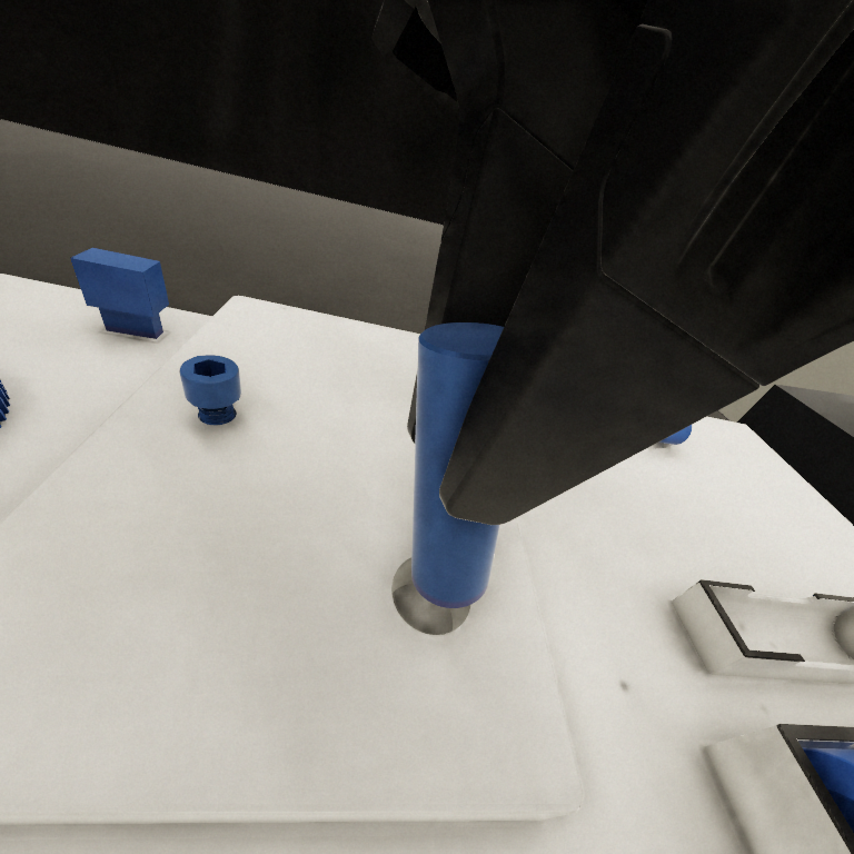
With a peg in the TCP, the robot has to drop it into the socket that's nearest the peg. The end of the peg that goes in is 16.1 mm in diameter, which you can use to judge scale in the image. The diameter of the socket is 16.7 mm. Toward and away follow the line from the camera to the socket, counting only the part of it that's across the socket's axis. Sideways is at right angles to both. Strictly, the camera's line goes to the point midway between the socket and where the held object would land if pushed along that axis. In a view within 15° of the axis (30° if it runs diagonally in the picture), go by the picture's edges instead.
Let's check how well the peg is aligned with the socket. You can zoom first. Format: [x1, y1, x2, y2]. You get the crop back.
[290, 250, 800, 760]
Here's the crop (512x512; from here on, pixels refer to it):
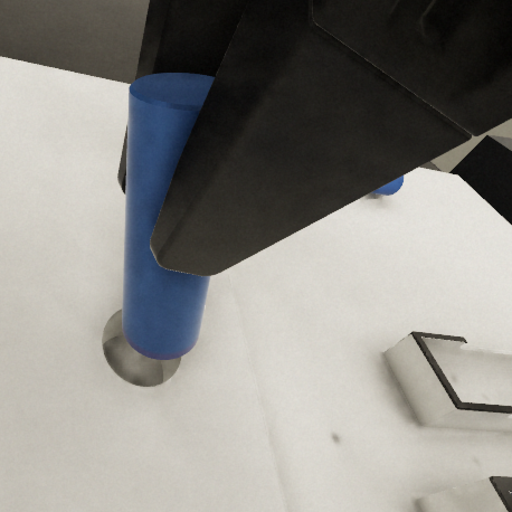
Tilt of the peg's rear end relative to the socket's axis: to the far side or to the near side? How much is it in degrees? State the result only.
3° to the far side
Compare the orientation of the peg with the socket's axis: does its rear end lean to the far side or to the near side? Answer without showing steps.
Far side
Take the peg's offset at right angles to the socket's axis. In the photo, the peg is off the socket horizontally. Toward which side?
The right side
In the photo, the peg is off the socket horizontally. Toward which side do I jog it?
The left side
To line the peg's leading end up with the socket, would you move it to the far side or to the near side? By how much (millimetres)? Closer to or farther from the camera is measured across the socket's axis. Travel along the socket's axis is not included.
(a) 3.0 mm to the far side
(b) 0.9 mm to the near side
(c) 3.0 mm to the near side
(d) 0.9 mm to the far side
c
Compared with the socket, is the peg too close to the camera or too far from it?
Too far
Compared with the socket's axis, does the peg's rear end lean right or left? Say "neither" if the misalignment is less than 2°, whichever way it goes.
Left
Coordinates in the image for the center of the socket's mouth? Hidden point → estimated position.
[142, 342]
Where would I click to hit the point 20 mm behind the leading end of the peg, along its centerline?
[168, 251]
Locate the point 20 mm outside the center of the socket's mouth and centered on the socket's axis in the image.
[170, 288]
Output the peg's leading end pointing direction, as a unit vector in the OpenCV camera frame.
[-0.04, 0.86, 0.51]
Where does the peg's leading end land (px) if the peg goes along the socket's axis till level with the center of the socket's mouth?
[155, 335]
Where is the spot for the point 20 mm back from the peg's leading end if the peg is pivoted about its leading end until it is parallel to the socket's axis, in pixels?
[192, 267]
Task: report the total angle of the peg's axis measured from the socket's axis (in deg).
15
